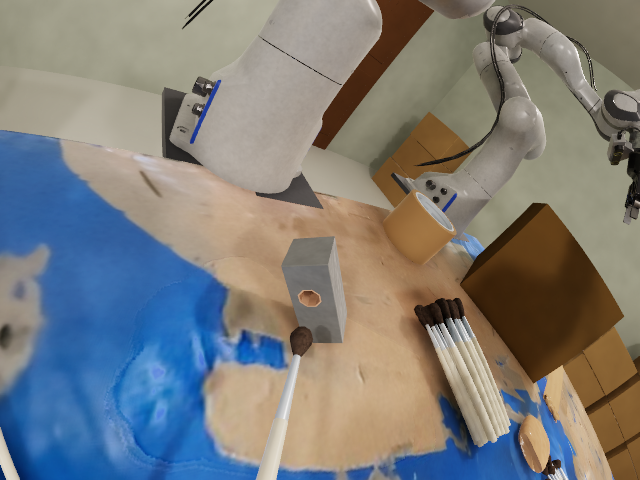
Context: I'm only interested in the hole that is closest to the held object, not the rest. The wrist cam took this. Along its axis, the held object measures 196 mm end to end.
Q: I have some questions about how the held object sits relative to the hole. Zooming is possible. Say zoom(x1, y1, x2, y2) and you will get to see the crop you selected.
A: zoom(220, 270, 380, 430)
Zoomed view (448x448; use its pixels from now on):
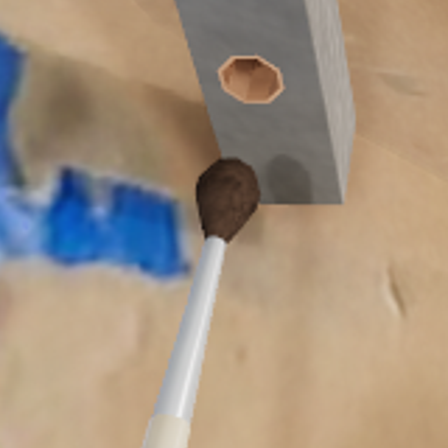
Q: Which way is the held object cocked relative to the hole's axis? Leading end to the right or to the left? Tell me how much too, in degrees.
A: 1° left
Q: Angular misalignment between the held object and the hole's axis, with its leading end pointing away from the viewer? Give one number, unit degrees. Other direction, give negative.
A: +5
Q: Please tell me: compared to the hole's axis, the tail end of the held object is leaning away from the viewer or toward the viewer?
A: toward
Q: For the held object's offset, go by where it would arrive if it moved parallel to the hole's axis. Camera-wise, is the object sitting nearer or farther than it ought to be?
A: nearer
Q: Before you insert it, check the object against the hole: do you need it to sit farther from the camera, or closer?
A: Farther
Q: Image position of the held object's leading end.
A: (233,168)
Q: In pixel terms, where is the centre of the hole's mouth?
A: (250,79)
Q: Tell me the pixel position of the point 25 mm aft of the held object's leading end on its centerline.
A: (210,264)
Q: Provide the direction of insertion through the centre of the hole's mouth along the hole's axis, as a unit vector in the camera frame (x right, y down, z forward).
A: [0.16, -0.52, 0.84]
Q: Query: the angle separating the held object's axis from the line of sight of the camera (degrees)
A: 46
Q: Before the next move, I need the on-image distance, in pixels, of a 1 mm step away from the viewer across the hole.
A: 3.1
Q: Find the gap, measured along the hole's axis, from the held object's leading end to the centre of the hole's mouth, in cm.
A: 2.99
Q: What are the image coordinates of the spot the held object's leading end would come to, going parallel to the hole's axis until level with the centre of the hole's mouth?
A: (261,69)
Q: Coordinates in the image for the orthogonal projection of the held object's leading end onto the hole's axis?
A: (222,178)
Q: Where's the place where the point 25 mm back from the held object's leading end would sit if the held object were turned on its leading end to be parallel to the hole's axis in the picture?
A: (205,270)
